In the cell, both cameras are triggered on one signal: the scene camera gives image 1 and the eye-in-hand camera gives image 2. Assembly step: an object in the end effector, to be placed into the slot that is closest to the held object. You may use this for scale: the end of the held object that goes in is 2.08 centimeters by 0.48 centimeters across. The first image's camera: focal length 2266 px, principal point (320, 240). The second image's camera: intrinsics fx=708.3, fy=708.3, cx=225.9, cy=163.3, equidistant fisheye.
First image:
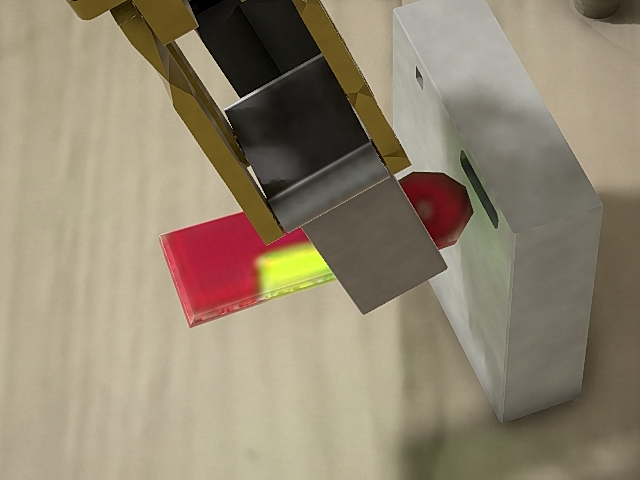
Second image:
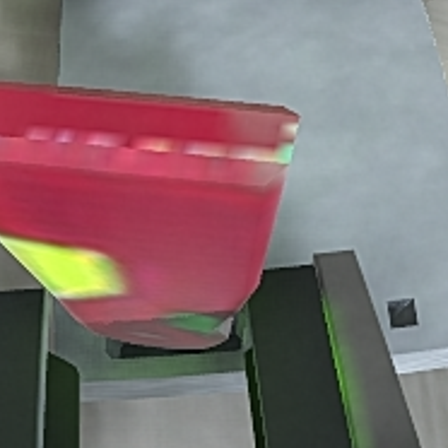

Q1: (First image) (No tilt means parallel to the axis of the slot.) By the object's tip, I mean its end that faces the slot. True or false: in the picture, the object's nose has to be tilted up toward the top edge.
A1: True
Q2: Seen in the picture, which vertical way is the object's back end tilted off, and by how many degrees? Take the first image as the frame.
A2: Up, 2°
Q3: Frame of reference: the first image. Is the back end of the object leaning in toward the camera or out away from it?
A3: toward
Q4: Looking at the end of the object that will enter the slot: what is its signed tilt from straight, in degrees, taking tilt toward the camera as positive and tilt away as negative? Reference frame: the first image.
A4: -3°
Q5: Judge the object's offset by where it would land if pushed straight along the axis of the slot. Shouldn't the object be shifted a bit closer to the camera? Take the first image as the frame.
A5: No
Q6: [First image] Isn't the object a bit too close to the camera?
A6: Yes
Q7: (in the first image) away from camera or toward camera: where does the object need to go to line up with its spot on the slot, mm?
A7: away from camera, 1 mm
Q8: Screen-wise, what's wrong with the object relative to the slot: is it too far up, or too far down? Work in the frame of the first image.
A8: It's too far down on the screen.
